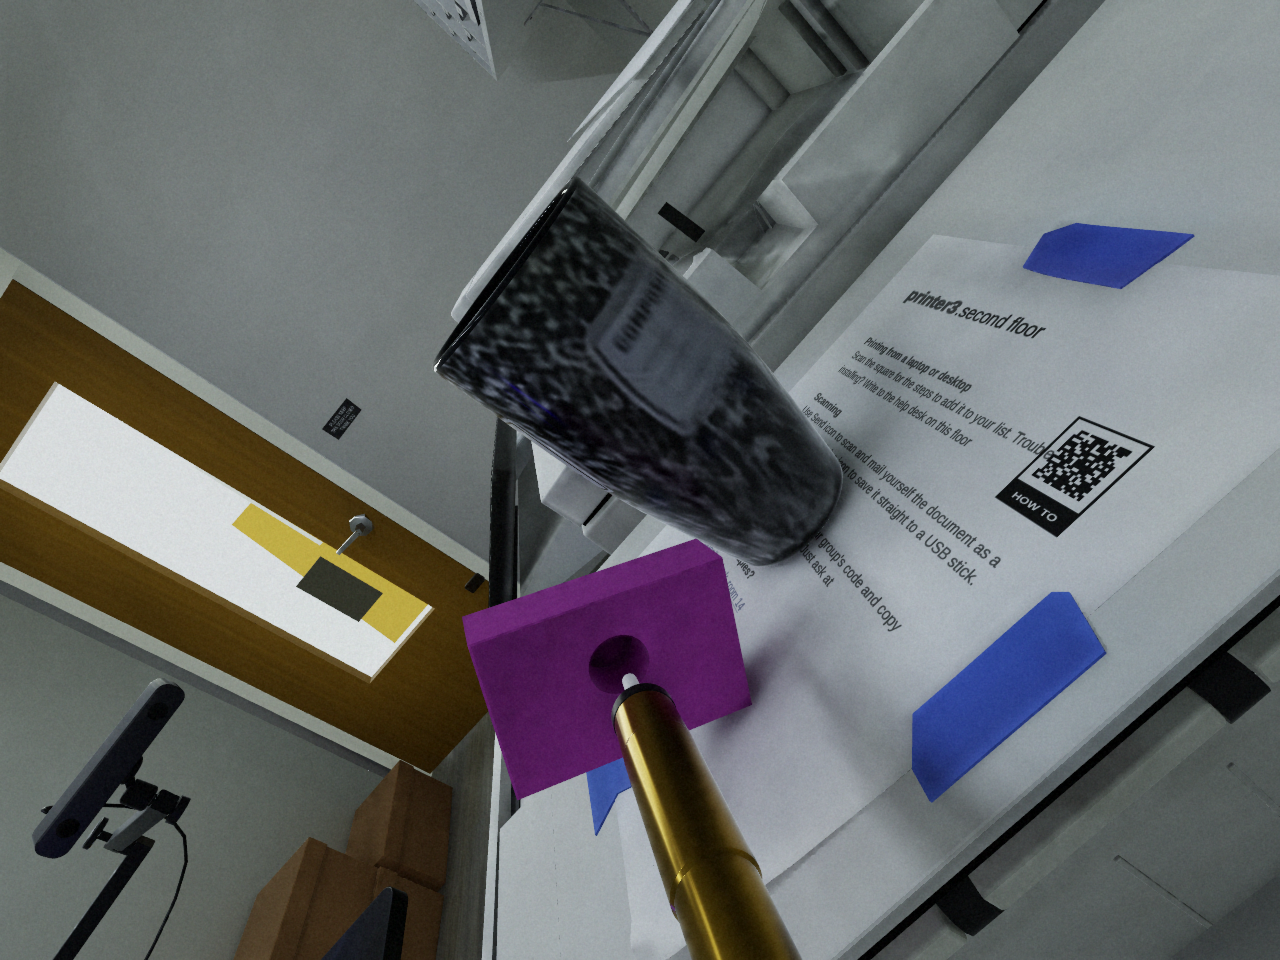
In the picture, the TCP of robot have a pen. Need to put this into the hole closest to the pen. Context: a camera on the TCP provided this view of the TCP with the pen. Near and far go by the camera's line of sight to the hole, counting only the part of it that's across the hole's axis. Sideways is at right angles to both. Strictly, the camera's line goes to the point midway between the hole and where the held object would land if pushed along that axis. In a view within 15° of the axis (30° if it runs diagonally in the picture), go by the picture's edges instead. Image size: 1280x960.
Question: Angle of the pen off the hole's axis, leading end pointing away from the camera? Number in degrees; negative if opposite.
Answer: 3.5

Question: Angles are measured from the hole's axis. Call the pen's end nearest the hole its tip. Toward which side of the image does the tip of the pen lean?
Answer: Right

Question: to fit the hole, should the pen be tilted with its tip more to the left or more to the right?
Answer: left
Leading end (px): (629, 680)
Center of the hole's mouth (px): (619, 664)
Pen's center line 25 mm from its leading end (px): (645, 720)
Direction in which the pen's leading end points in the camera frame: [-0.21, -0.19, 0.96]
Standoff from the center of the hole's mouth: 11.3 mm
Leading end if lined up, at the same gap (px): (629, 680)
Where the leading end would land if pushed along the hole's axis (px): (619, 664)
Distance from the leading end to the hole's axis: 0.1 mm
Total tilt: 6.0°
